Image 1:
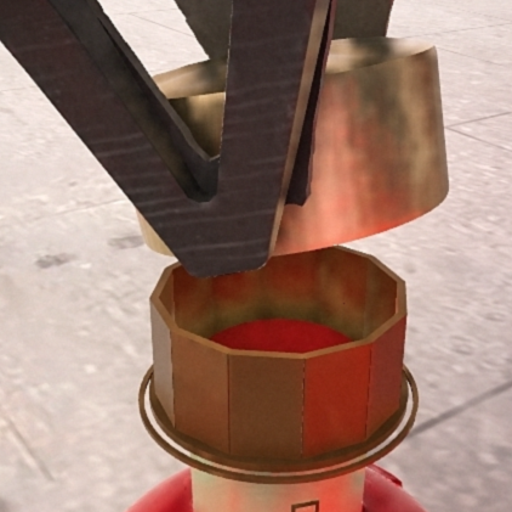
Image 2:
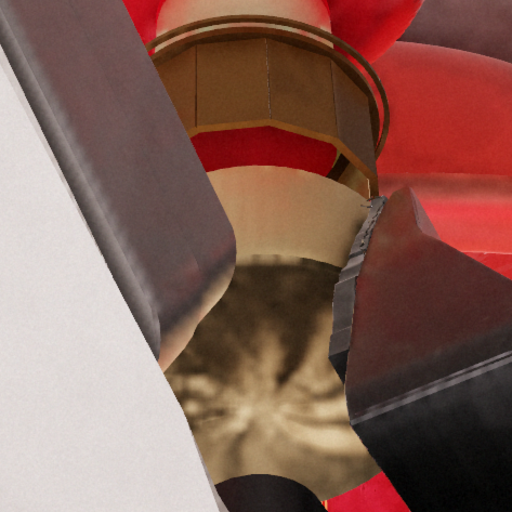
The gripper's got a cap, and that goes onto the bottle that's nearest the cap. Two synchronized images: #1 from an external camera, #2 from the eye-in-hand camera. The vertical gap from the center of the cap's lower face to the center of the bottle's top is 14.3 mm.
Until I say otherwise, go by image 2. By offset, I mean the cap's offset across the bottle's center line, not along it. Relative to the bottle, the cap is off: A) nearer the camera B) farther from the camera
B
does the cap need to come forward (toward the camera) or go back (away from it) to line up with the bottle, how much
forward, 2.4 mm
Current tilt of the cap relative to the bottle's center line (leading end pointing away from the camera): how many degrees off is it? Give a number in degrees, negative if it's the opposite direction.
14
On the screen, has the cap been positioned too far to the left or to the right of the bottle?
It has been positioned too far to the right.
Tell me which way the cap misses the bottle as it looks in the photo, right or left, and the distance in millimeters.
Right, 0.7 millimeters
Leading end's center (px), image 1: (296, 210)
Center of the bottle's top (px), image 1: (281, 288)
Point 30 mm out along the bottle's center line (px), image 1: (283, 109)
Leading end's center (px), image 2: (258, 294)
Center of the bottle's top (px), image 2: (251, 213)
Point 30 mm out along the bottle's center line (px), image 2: (256, 371)
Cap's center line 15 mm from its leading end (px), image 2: (260, 360)
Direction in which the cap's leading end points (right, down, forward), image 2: [-0.10, -0.58, 0.81]
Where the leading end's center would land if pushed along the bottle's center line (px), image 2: (256, 223)
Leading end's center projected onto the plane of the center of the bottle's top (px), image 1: (295, 292)
